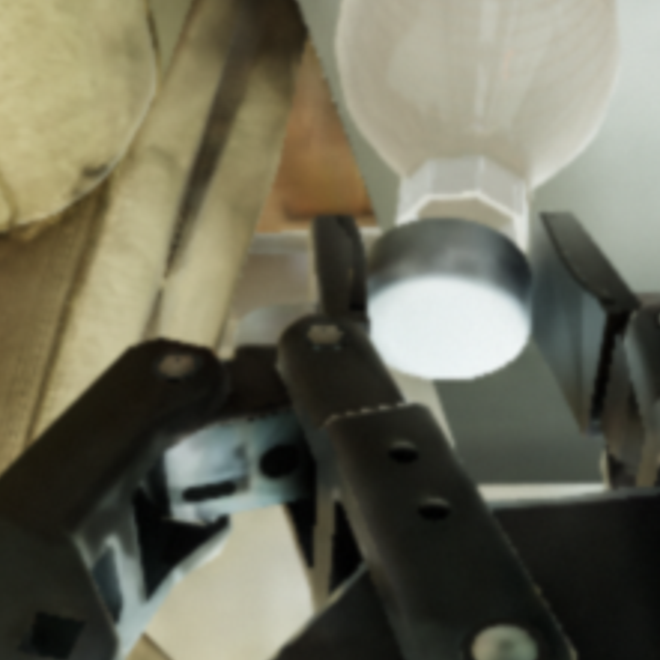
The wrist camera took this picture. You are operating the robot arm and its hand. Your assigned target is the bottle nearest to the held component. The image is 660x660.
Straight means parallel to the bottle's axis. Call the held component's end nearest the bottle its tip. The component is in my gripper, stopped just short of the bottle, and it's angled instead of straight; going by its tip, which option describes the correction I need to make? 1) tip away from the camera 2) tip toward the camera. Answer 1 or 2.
2
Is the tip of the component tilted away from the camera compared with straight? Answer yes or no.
yes
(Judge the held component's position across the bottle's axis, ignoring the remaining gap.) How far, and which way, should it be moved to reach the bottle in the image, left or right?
2 mm right
